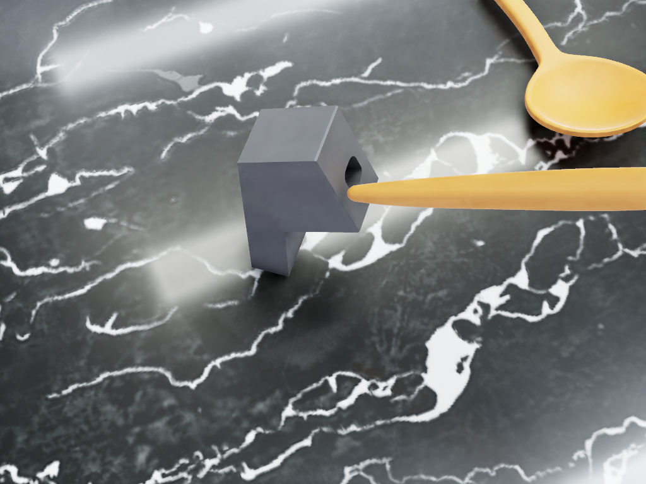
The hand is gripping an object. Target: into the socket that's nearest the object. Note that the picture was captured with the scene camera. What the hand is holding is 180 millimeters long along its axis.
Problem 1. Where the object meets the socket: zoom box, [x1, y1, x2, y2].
[290, 110, 450, 270]
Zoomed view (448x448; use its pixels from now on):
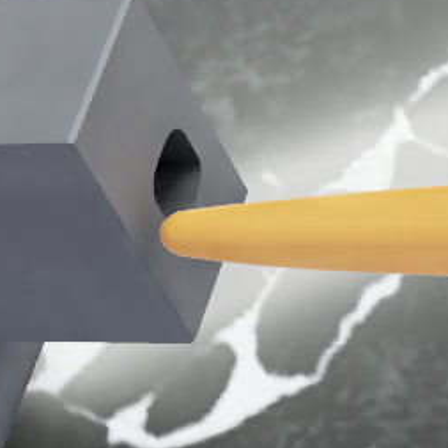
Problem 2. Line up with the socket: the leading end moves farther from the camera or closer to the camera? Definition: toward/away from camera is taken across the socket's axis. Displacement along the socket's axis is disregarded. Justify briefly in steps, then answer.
Leading end at [163, 233], socket at [177, 180]
Gap along the axis ≈ 2.1 mm
Pushed straight in, it lands at [144, 233]
Its miss has a component of 34.0 px closer to the camera
Scale that way ≈ 4.81 px/mm
Offset = 34.0 / 4.81 = 7.1 mm
So: Farther
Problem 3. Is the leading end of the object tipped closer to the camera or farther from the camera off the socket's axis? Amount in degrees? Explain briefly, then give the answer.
If it were straight, the object would be seen about 62° from end-on
It's seen about 54° from end-on
Its tail end leans 62 - 54 = 8° closer to the camera, so its leading end points farther from the camera
So: 8° farther
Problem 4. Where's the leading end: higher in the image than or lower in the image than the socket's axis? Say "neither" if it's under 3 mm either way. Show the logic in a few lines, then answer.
Leading end at [163, 233], socket at [177, 180]
Gap along the axis ≈ 2.1 mm
Pushed straight in, it lands at [144, 233]
Its miss has a component of 52.6 px down in the image
Scale that way ≈ 10.13 px/mm
Offset = 52.6 / 10.13 = 5.2 mm
So: Lower
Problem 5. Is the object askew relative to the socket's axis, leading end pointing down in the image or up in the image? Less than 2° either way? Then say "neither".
neither
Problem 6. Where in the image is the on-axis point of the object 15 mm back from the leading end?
[290, 231]
